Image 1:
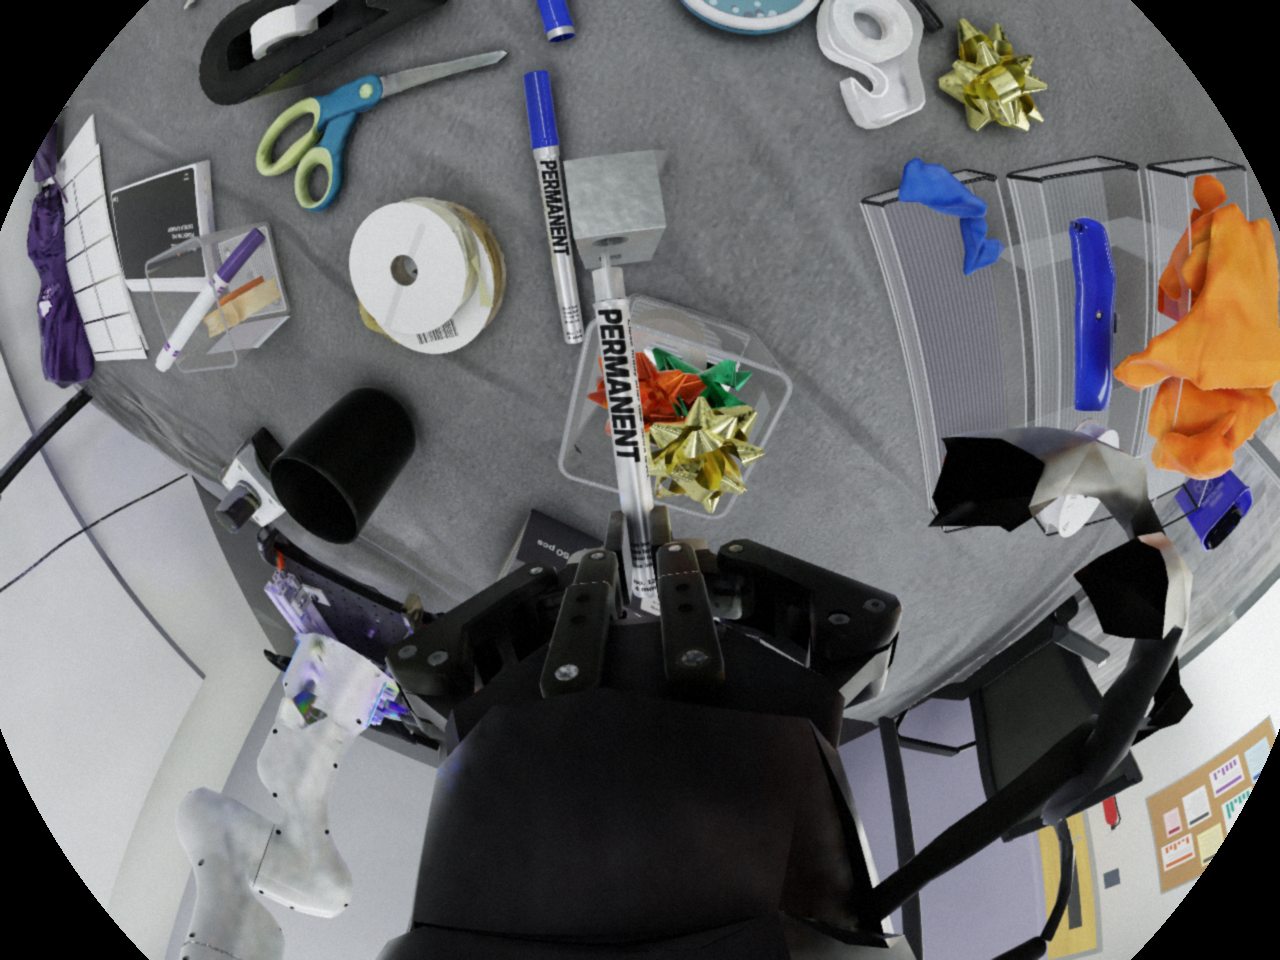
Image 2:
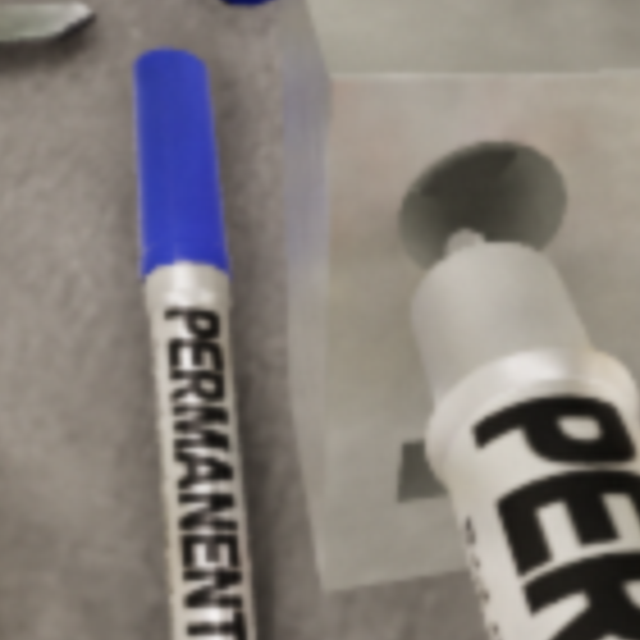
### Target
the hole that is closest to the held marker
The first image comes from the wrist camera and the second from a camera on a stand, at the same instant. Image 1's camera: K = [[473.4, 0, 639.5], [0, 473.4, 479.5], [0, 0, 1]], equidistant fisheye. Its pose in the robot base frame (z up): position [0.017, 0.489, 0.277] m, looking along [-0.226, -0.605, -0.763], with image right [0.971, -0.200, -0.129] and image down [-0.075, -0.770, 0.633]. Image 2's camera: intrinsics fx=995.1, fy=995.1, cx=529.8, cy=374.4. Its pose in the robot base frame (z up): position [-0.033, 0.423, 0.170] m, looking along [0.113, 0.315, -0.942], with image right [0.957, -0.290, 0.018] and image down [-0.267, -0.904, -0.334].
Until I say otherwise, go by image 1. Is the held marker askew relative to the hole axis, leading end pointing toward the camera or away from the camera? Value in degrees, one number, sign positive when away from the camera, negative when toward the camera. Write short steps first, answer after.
If it were straight, the held marker would be seen about 78° from end-on
It's seen about 75° from end-on
Its back end leans 78 - 75 = 3° toward the camera, so its leading end points away from the camera
Answer: +3
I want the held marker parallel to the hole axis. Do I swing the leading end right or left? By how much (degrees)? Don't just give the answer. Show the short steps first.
Leading end at (604, 249)
50 mm back along its center line: (620, 378)
If it were straight, that would be at (623, 377)
The difference has a component of 2.5 px left
At about 2.65 px/mm, that's 2.5 / 2.65 = 0.9 mm
Its back end leans asin(0.9 / 50) = 1° that way, so its leading end points right
Answer: left, 1°
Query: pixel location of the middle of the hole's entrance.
(610, 241)
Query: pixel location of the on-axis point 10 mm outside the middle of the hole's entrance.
(613, 266)
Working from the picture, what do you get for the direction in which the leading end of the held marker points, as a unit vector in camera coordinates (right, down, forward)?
[-0.12, -0.97, -0.23]
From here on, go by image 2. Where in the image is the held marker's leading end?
(462, 238)
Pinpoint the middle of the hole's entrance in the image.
(484, 215)
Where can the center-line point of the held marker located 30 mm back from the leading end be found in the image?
(574, 538)
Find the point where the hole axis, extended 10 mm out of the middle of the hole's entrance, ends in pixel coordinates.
(516, 296)
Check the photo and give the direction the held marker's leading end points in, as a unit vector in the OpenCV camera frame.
[-0.27, -0.68, 0.69]
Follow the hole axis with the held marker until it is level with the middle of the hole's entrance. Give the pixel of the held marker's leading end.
(453, 215)
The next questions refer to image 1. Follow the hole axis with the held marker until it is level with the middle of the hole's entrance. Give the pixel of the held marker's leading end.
(603, 242)
